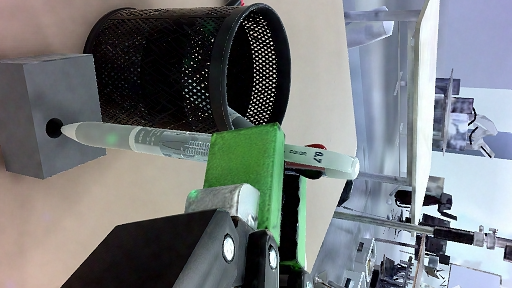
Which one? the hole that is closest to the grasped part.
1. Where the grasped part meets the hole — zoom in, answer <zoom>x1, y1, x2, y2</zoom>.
<zoom>0, 70, 110, 180</zoom>
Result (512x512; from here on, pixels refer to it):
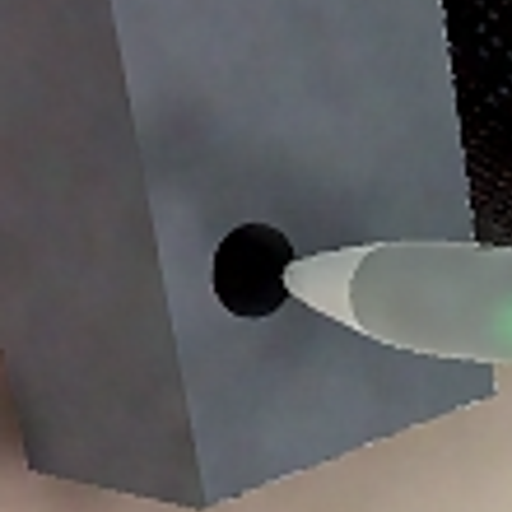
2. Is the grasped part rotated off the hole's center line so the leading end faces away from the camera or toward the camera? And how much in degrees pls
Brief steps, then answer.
If it were straight, the grasped part would be seen about 39° from end-on
It's seen about 34° from end-on
Its back end leans 39 - 34 = 5° toward the camera, so its leading end points away from the camera
Answer: 5° away
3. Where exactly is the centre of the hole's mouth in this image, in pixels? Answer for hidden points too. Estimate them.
(255, 270)
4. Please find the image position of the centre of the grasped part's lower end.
(296, 277)
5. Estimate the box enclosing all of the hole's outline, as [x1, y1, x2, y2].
[212, 222, 296, 318]
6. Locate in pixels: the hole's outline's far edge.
(295, 276)
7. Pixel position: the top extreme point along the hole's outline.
(262, 222)
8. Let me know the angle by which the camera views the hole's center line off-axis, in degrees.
38
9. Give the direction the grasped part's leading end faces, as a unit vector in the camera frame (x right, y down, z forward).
[-0.84, -0.10, 0.53]
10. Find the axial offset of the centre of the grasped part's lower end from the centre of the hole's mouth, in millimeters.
6.5
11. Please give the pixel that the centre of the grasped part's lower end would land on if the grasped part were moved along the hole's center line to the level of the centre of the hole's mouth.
(253, 271)
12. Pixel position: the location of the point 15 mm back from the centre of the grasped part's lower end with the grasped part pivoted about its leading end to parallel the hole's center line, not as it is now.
(400, 293)
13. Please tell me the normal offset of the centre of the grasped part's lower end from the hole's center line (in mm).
0.2
